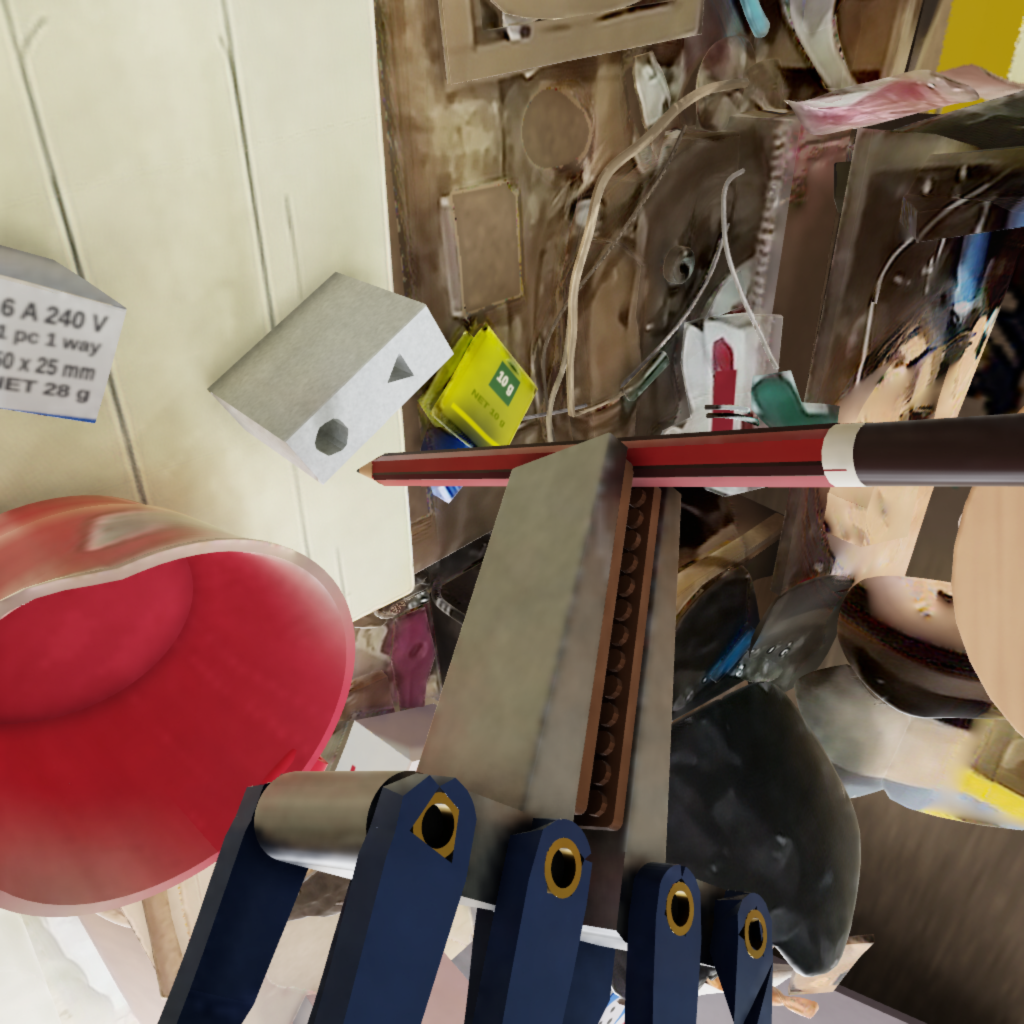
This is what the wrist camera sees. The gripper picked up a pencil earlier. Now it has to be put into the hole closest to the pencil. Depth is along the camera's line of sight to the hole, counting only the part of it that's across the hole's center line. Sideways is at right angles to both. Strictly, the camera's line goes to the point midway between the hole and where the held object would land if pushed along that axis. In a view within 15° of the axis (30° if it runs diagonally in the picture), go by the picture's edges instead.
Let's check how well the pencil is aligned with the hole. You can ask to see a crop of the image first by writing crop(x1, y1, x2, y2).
crop(280, 390, 440, 550)
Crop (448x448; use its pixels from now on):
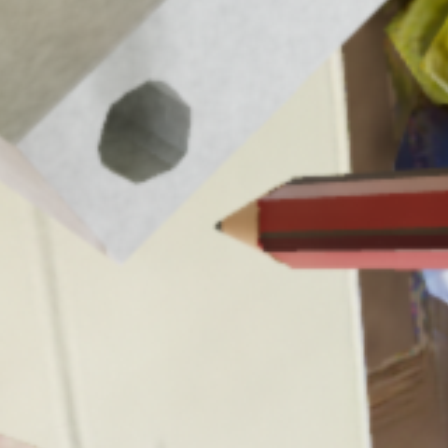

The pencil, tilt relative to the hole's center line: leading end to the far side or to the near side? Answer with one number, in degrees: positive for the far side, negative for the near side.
18

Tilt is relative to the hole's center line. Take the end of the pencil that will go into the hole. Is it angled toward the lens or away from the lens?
Away from the lens

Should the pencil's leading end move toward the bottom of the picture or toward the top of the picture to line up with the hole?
Up

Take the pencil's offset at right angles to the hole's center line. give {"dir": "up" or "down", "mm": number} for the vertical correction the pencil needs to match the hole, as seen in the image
{"dir": "up", "mm": 4.0}

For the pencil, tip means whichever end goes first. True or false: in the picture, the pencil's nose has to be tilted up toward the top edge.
True
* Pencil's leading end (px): (216, 226)
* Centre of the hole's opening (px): (146, 133)
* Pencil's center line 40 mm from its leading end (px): (439, 219)
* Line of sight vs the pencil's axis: 26°
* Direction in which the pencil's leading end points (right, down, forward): [-0.61, -0.03, 0.80]
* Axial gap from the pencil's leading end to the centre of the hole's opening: 17.3 mm
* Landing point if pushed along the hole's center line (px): (122, 165)
